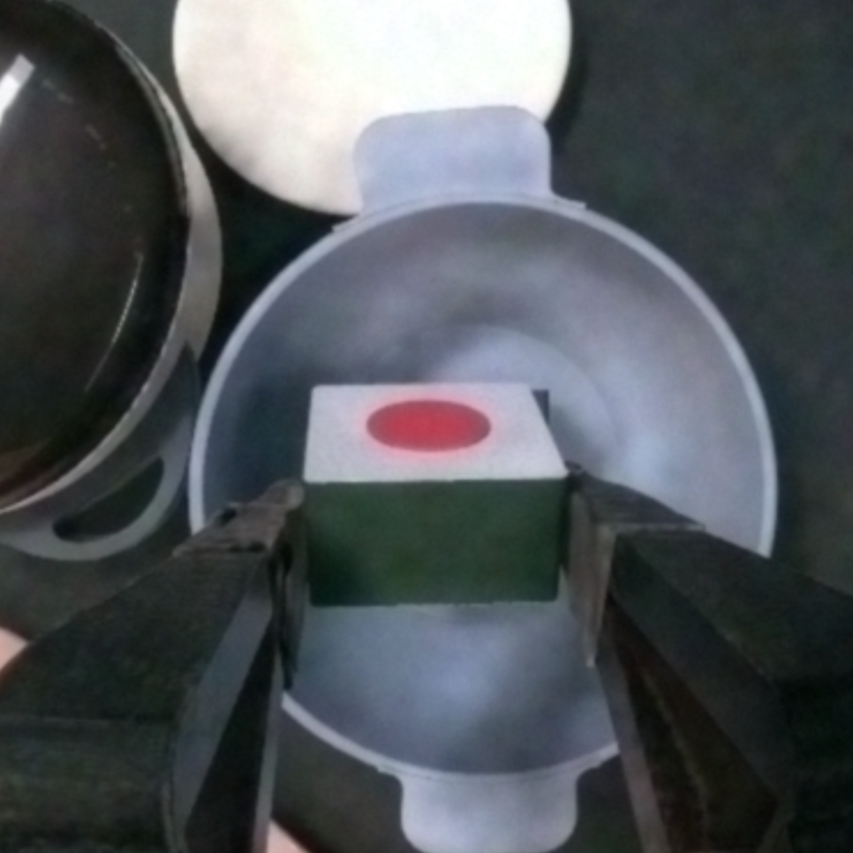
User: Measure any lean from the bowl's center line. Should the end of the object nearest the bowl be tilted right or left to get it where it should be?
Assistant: right
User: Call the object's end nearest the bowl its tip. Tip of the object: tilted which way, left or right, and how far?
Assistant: 3.6° to the left
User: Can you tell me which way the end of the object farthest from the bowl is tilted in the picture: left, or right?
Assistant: Right
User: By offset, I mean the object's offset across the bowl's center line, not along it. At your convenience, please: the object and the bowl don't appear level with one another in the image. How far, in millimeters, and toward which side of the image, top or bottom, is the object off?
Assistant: Toward the top, 12.5 mm
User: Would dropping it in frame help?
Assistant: Yes
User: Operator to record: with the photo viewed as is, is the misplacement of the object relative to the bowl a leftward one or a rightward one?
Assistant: Leftward
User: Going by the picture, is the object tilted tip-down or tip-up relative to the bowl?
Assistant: tip-up
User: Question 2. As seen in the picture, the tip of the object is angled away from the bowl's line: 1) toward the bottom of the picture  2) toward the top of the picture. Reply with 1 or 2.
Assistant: 2
